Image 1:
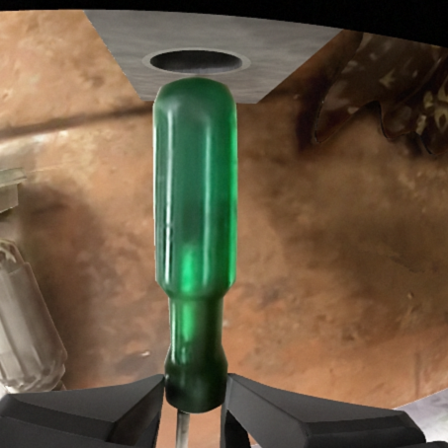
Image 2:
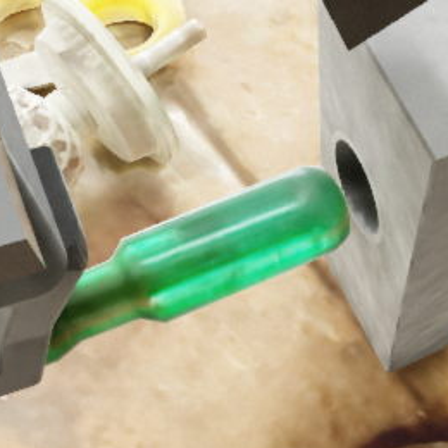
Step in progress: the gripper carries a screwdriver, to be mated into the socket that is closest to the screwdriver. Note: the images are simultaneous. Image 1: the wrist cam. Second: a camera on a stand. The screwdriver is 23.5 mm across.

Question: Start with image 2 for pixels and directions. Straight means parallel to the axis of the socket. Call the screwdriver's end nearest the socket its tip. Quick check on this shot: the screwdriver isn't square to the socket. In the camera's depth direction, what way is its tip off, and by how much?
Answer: Away from the camera, 2°

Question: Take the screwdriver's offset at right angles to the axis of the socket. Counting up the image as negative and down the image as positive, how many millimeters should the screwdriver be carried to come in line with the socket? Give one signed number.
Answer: -1 mm

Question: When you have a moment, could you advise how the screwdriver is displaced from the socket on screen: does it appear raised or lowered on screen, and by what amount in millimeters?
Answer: Lowered, 1 mm

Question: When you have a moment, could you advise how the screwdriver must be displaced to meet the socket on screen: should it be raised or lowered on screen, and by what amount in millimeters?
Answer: Raised, 1 mm

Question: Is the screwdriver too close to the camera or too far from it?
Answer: Too far

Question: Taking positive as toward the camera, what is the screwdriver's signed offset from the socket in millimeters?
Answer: -3 mm
